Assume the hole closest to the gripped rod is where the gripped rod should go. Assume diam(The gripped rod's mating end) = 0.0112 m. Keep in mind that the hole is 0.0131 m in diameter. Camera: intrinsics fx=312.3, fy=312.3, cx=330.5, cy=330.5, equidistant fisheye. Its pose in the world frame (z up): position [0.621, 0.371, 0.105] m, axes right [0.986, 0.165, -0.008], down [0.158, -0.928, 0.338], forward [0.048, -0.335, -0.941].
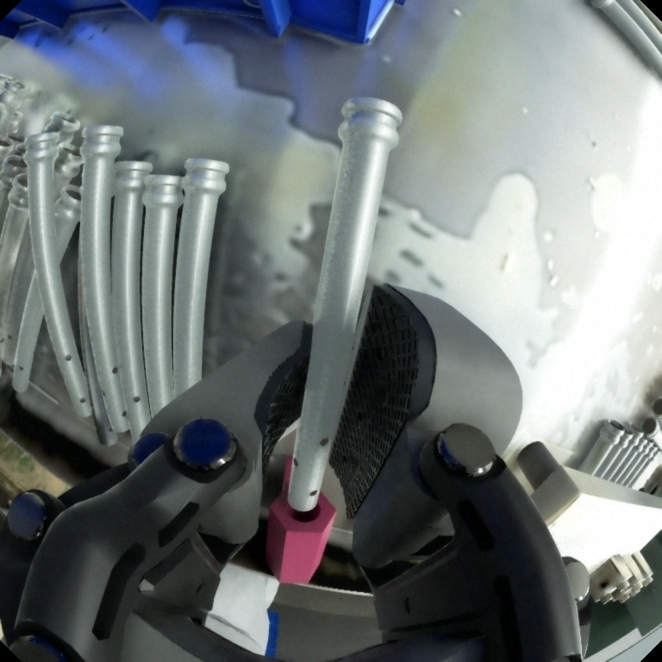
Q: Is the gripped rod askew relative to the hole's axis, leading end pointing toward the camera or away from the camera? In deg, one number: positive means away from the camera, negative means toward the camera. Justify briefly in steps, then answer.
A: Leading end at (302, 500)
50 mm back along its center line: (322, 391)
If it were straight, that would be at (322, 391)
The difference has a component of 0.1 px toward the camera
At about 1.77 px/mm, that's 0.1 / 1.77 = 0.1 mm
Its tail end leans asin(0.1 / 50) = 0° that way
Answer: 0
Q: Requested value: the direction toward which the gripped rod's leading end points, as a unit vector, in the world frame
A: [0.00, -1.00, 0.00]
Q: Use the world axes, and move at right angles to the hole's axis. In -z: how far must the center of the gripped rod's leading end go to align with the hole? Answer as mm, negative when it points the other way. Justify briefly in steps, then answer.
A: Move right ≈ 1.0 mm, along [1.00, 0.00, 0.06]
Move away from the camera ≈ -2.0 mm, along [0.06, 0.00, -1.00]
z: 1.0 × 0.06 + -2.0 × -1.0 = 2.1 mm
Answer: -2.1
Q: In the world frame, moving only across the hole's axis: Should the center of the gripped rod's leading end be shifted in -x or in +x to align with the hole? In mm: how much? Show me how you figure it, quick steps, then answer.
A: Move right ≈ 1.0 mm, along [1.00, 0.00, 0.06]
Move away from the camera ≈ -2.0 mm, along [0.06, 0.00, -1.00]
x: 1.0 × 1.0 + -2.0 × 0.06 = 0.9 mm
Answer: +x, 0.9 mm
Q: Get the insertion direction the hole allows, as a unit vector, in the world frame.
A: [0.00, -1.00, 0.00]
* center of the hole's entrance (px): (303, 508)
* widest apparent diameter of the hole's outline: 35 px
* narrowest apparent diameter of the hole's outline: 26 px
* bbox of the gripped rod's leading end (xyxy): [287, 489, 316, 512]
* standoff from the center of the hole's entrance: 2.3 mm
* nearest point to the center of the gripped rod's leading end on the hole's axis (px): (304, 505)
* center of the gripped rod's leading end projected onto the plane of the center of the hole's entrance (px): (301, 504)
